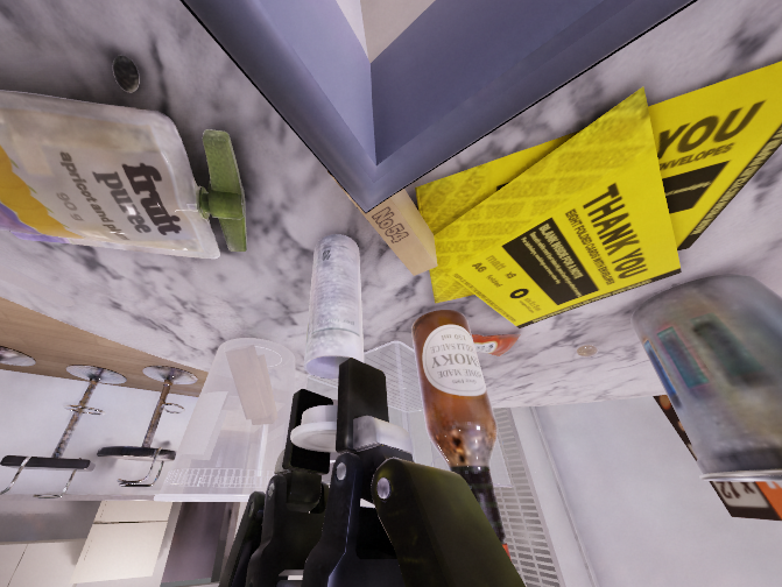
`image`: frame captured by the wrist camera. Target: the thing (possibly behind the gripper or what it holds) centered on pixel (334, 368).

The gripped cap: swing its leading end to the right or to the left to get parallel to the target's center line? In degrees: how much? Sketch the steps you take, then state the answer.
Leading end at (332, 417)
10 mm back along its center line: (332, 440)
If it were straight, that would be at (332, 440)
The difference has a component of 0.1 px to the left
At about 2.35 px/mm, that's 0.1 / 2.35 = 0.0 mm
Its tail end leans asin(0.0 / 10) = 0° that way
Final answer: 0°

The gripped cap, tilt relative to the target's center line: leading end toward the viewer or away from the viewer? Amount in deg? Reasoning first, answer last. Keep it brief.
If it were straight, the gripped cap would be seen about 76° from end-on
It's seen about 70° from end-on
Its tail end leans 76 - 70 = 6° toward the viewer, so its leading end points away from the viewer
Final answer: 6° away

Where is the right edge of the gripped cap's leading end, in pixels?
(363, 417)

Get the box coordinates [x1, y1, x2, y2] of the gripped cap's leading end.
[302, 405, 363, 427]

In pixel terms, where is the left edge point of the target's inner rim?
(305, 367)

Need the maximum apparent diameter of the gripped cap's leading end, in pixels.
61

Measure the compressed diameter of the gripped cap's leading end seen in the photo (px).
22

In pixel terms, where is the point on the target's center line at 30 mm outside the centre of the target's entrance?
(332, 431)

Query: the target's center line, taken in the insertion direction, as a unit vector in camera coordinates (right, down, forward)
[0.01, -0.86, 0.52]

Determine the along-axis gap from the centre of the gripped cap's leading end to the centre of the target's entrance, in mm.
23.9

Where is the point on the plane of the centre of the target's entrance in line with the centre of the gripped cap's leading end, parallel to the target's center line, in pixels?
(334, 367)
